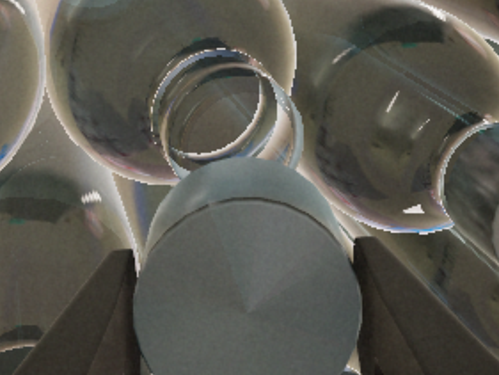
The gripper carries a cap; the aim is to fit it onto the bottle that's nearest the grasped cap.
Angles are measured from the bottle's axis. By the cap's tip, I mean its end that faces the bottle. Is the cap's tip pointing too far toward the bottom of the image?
Yes

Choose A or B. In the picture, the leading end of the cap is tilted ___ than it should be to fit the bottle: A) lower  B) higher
A

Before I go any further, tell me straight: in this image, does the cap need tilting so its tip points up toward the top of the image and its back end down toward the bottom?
Yes

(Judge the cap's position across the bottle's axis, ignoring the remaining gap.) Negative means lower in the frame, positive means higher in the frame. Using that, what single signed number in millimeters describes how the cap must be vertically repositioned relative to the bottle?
+3.3 mm

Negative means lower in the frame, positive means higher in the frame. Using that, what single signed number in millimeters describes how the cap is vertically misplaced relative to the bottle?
-3.3 mm

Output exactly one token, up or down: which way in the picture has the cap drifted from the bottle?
down

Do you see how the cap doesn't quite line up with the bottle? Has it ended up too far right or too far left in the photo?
It's ended up too far left.

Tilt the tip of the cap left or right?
Left

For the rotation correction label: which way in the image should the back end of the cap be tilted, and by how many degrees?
Right, 16°

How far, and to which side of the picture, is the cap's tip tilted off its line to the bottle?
16° to the right
